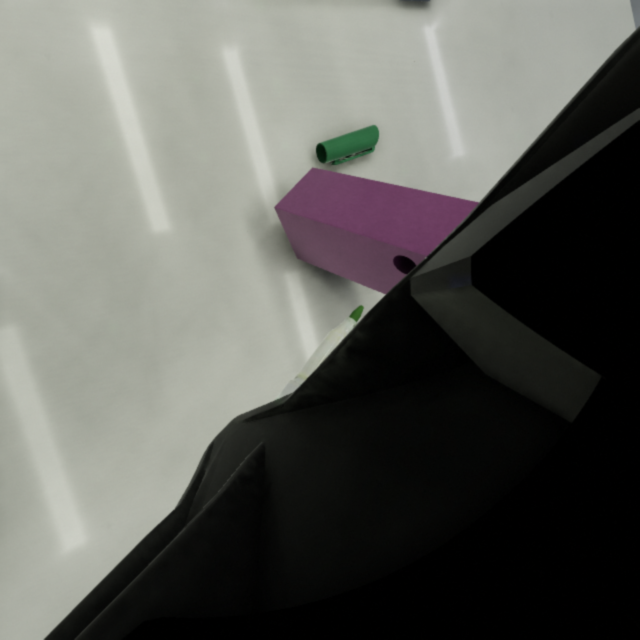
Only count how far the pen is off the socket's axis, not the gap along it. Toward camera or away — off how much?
5.3 mm toward the camera.
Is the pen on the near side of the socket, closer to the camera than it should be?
Yes
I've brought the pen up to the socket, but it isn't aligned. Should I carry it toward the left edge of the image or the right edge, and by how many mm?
The right edge, 4.0 mm
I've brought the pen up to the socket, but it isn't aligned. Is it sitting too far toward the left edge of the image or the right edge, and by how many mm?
The left edge, 4.0 mm
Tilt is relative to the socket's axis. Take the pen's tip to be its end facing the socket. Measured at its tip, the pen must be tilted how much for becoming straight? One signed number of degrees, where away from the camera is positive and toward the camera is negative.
-4°
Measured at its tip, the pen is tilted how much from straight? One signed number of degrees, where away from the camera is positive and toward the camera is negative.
+4°
